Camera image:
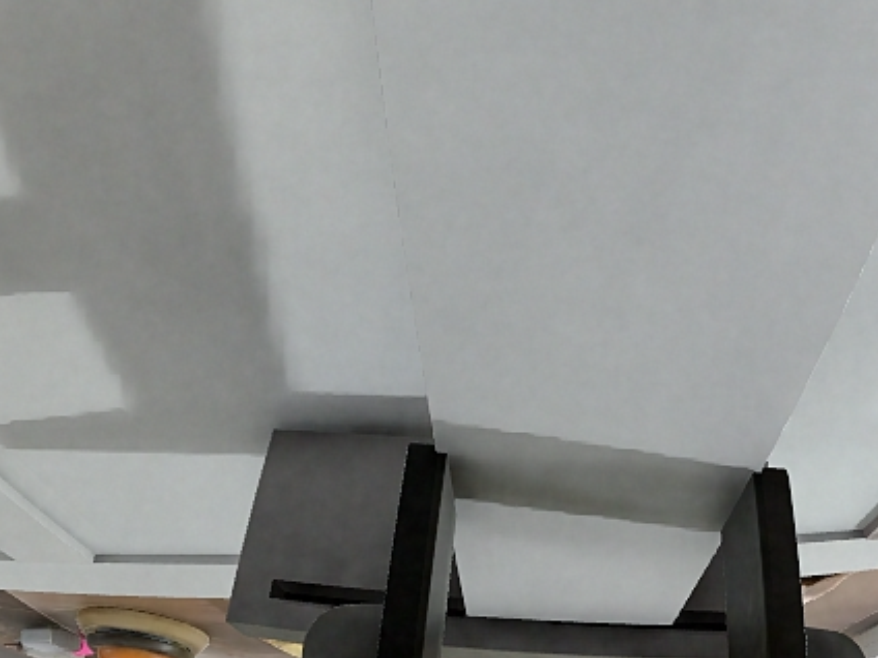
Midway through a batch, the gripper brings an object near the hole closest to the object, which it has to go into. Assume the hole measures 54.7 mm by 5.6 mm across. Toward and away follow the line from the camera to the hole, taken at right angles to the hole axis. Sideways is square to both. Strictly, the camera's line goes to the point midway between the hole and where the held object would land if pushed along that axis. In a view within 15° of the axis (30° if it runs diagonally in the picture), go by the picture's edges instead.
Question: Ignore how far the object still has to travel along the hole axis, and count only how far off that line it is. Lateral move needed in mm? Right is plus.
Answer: 19.7 mm
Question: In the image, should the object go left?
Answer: No
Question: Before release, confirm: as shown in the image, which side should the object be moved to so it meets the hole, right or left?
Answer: Right
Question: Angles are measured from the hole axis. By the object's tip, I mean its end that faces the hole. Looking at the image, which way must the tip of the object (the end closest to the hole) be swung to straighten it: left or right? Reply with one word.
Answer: left
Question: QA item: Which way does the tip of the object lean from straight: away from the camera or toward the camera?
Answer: The tip leans 3° toward the camera.
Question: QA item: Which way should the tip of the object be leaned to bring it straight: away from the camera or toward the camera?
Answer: The tip should be leaned 3° away from the camera.
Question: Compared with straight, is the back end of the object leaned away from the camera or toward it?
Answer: Away from the camera
